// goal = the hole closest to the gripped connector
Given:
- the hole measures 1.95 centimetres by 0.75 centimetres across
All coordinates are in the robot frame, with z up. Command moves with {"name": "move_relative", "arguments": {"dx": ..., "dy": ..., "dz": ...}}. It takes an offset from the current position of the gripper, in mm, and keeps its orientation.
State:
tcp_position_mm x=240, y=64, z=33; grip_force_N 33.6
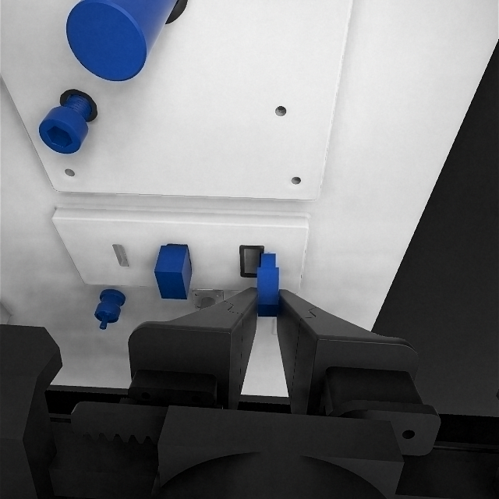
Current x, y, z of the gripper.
x=240, y=64, z=33

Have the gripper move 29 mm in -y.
{"name": "move_relative", "arguments": {"dx": 0, "dy": -29, "dz": 0}}

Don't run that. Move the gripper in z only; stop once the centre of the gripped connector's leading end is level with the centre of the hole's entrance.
{"name": "move_relative", "arguments": {"dx": 0, "dy": 0, "dz": -2}}
